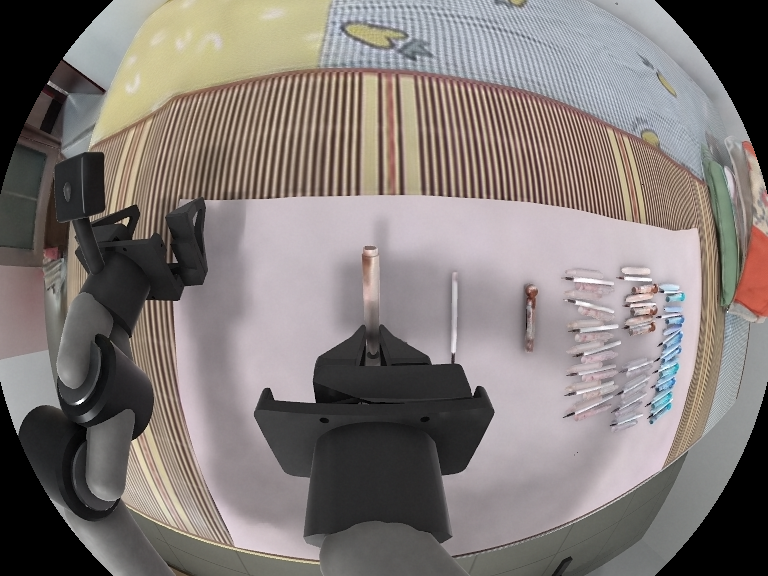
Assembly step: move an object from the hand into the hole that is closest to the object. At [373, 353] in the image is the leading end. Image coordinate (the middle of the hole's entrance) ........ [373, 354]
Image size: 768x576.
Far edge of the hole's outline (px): [373, 350]
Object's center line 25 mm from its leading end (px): [372, 327]
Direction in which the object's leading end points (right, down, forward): [0.00, 0.89, 0.46]
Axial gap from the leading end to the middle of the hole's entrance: 3.5 mm
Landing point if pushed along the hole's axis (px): [373, 356]
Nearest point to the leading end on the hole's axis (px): [373, 351]

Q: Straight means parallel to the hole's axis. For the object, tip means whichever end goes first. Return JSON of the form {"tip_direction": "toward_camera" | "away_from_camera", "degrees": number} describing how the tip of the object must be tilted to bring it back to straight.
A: {"tip_direction": "toward_camera", "degrees": 2}

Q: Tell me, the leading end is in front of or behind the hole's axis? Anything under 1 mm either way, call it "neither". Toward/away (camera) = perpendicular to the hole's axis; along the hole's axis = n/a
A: In front
